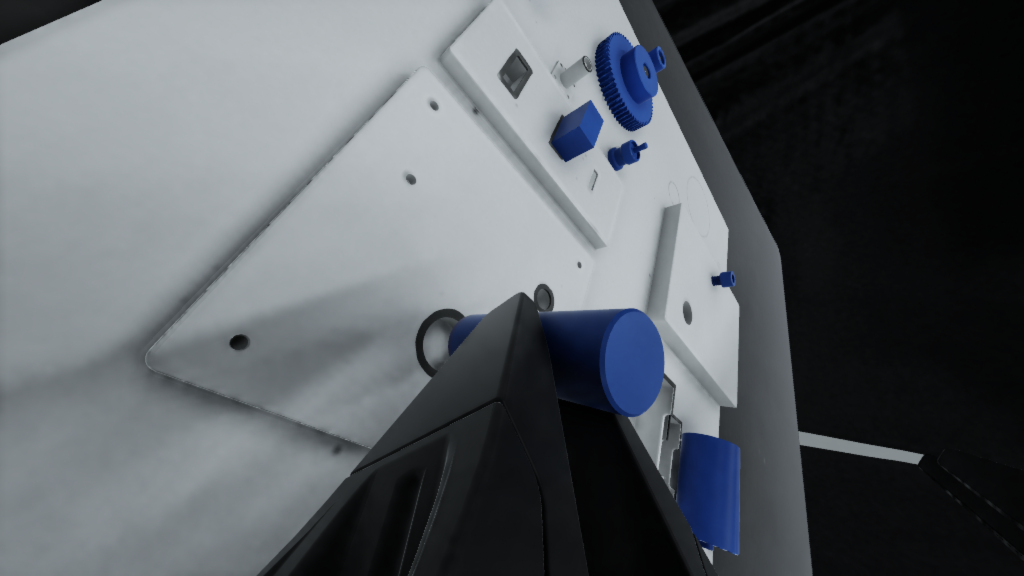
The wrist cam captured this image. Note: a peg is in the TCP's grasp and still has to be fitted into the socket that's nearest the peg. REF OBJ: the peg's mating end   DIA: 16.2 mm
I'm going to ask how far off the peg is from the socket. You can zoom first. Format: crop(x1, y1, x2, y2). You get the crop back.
crop(330, 190, 660, 520)
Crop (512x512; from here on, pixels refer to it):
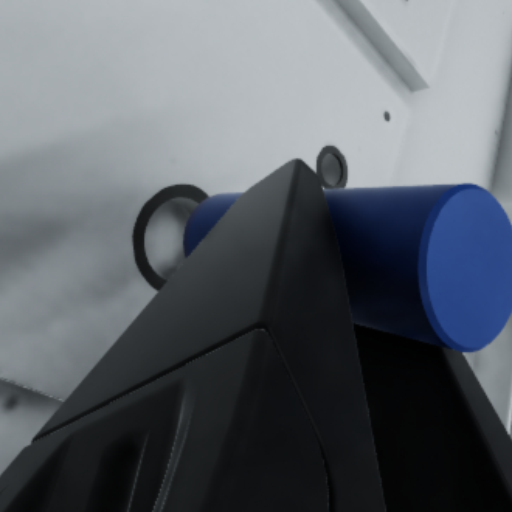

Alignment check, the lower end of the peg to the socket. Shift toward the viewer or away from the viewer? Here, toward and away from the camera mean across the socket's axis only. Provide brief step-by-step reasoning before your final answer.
Leading end at (224, 239), socket at (183, 239)
Gap along the axis ≈ 16.8 mm
Pushed straight in, it lands at (175, 239)
Its miss has a component of 8.0 px toward the viewer
Scale that way ≈ 4.34 px/mm
Offset = 8.0 / 4.34 = 1.8 mm
Answer: Away

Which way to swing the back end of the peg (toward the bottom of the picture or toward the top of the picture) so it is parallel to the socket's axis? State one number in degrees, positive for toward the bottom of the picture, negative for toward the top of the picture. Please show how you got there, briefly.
Leading end at (224, 239)
30 mm back along its center line: (339, 251)
If it were straight, that would be at (358, 237)
The difference has a component of 13.0 px toward the bottom of the picture
At about 7.8 px/mm, that's 13.0 / 7.8 = 1.7 mm
Its back end leans asin(1.7 / 30) = 3° that way, so its leading end points toward the top of the picture
Answer: -3

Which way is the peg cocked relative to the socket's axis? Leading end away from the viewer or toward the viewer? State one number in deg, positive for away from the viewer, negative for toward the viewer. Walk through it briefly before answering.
If it were straight, the peg would be seen about 36° from end-on
It's seen about 30° from end-on
Its back end leans 36 - 30 = 6° toward the viewer, so its leading end points away from the viewer
Answer: +6
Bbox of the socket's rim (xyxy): [144, 197, 217, 283]
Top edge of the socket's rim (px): (184, 197)
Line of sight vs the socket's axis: 31°
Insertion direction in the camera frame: [-0.67, 0.13, 0.73]
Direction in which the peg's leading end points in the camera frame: [-0.59, 0.09, 0.81]
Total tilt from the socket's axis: 7°
